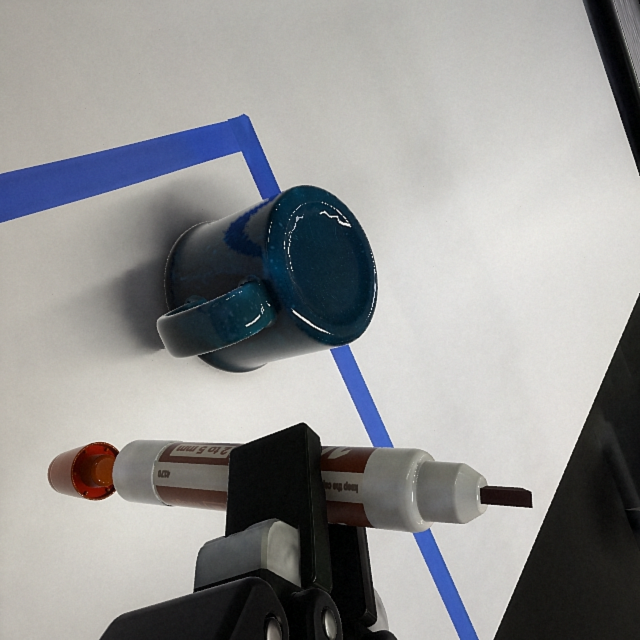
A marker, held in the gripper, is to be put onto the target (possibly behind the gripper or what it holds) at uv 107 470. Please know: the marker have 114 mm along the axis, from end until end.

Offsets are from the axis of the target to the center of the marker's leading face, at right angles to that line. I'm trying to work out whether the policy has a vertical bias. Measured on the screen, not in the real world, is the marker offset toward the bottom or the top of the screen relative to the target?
Bottom

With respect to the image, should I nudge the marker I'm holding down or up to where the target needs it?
up

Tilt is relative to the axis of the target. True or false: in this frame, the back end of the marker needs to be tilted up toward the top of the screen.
True

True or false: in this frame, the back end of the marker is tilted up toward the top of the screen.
False

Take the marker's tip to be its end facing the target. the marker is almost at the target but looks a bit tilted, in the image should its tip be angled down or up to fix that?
its tip should be angled down.

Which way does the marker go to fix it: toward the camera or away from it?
Away from the camera, 3.1 mm.

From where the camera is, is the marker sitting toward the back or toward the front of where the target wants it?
front

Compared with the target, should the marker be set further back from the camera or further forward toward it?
Further back

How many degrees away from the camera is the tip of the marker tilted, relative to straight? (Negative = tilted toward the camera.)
-9°

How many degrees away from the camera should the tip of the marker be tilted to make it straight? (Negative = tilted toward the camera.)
9°
